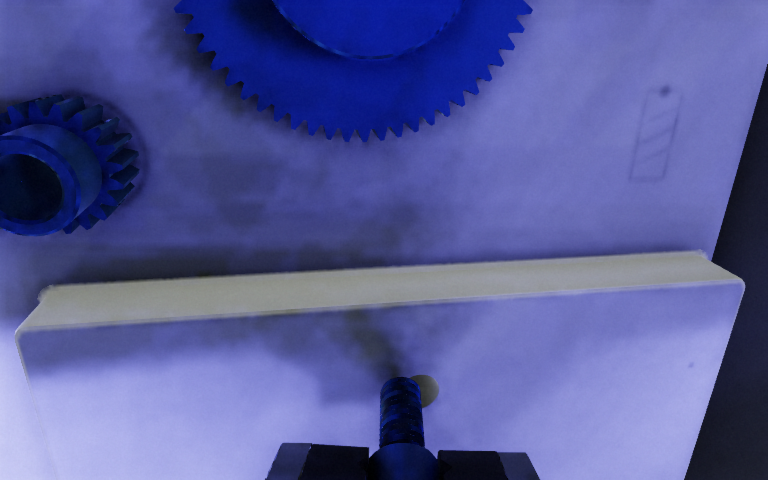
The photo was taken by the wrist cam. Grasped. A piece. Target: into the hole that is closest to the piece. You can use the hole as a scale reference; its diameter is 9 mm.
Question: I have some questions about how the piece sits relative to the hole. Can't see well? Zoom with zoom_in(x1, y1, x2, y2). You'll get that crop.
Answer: zoom_in(320, 300, 500, 480)
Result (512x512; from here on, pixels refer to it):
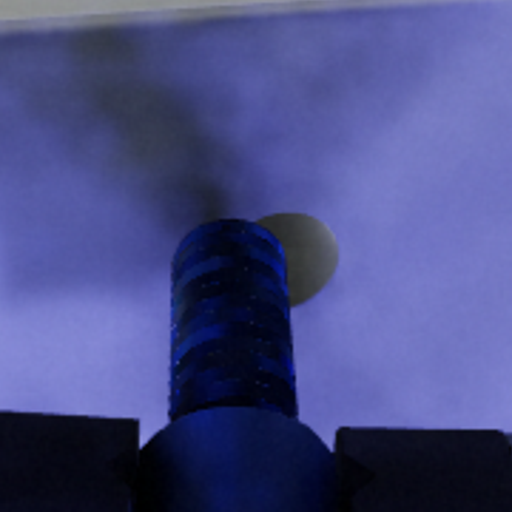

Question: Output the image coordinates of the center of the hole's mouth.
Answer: (281, 263)

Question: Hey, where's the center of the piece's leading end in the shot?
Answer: (228, 258)

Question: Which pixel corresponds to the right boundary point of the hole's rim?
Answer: (337, 244)

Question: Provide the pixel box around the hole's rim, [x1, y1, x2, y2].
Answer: [223, 214, 338, 311]

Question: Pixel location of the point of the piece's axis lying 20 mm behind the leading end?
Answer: (232, 482)

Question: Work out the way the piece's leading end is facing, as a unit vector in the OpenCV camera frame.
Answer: [0.02, -0.40, 0.91]

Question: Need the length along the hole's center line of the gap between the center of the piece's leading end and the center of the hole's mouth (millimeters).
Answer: 4 mm

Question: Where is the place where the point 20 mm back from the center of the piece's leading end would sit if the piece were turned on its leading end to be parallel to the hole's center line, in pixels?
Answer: (293, 473)

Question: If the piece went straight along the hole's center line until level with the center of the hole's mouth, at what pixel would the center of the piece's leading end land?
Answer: (219, 227)

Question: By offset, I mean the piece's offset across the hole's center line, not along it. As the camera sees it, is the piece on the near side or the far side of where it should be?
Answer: the near side
